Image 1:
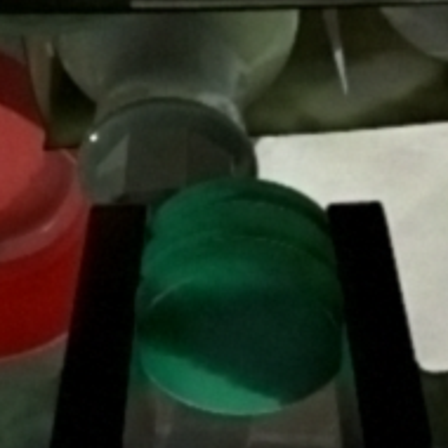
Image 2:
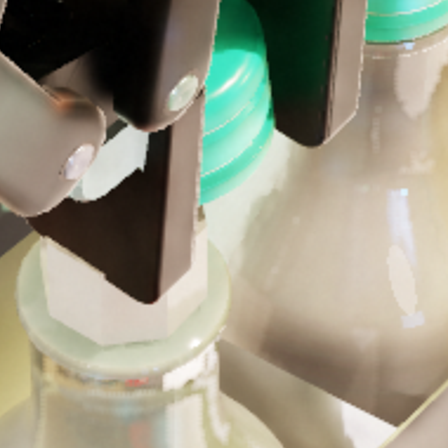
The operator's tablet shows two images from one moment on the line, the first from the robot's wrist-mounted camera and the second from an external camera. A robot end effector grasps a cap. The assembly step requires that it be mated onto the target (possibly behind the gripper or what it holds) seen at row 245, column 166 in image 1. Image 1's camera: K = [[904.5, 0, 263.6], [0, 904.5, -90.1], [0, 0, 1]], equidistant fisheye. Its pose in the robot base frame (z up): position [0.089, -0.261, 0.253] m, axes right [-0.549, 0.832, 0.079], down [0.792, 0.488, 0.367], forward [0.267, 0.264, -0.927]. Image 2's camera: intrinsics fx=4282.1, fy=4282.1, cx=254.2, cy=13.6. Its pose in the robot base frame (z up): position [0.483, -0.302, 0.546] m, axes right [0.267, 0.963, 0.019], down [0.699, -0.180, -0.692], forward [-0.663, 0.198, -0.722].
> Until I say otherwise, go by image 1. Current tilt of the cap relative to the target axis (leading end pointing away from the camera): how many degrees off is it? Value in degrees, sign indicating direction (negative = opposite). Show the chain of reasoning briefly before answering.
If it were straight, the cap would be seen about 44° from end-on
It's seen about 40° from end-on
Its back end leans 44 - 40 = 4° closer to the camera, so its leading end points farther from the camera
Answer: 4
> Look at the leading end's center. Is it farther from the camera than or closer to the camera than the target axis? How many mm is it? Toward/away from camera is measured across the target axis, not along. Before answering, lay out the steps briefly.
Image 1: leading end at [242, 257], target at [166, 245]
Image 2: leading end at [167, 132], target at [122, 209]
Let g be the gap along the axis, d the offset away from image 1's camera, and s the offset to the right in image 1
s ≈ 9.6 mm
In image 1 it looks 1.4 mm out along the axis: 0.68 g + 0.73 d - 0.04 s = 1.4
In image 2 it looks 9.0 mm out along the axis: 0.66 g - 0.52 d + 0.55 s = 9.0
Solving: g = 4.4 mm, d = -1.6 mm
Answer: Closer, 1.6 mm
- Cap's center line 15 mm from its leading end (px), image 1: [240, 339]
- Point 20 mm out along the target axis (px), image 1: [165, 361]
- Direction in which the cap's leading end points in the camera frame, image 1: [-0.01, -0.30, 0.95]
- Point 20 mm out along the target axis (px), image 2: [122, 94]
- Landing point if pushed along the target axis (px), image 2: [167, 157]
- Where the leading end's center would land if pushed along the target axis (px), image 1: [240, 234]
